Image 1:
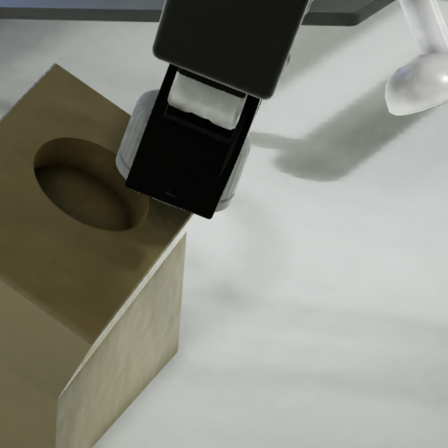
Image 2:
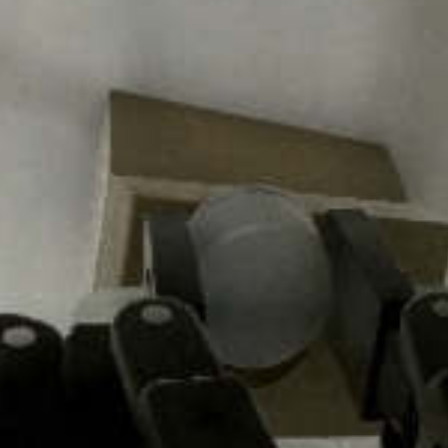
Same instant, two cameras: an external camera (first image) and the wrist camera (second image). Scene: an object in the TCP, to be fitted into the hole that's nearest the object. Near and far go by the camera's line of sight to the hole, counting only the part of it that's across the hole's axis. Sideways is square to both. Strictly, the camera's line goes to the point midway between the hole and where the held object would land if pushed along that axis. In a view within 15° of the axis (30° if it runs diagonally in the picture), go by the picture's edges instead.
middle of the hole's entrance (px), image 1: (91, 183)
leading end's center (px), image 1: (174, 178)
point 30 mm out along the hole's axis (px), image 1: (142, 97)
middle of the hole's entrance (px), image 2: (258, 320)
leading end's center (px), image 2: (248, 257)
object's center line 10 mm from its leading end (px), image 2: (255, 281)
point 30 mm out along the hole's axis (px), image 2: (320, 376)
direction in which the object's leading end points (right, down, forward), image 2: [0.02, -0.32, 0.95]
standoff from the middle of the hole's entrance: 8.6 mm
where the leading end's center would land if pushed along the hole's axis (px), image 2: (232, 245)
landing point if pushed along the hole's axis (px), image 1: (159, 202)

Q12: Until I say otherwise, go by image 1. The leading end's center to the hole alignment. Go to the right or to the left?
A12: left

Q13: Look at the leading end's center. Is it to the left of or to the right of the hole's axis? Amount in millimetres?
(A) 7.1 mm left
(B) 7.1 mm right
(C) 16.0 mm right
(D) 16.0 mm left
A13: C

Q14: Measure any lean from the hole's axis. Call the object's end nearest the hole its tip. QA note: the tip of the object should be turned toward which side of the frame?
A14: Left

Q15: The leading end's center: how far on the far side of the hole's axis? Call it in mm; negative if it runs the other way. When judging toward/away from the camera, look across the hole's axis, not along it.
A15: 7.0

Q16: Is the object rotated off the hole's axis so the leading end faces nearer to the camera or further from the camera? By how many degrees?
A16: 12.4° nearer

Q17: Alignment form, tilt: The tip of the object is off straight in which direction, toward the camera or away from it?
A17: The tip is off straight by 12.4° toward the camera.

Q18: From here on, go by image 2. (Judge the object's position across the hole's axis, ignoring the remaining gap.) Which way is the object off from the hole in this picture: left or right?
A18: left

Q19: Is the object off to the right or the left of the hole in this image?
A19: The left
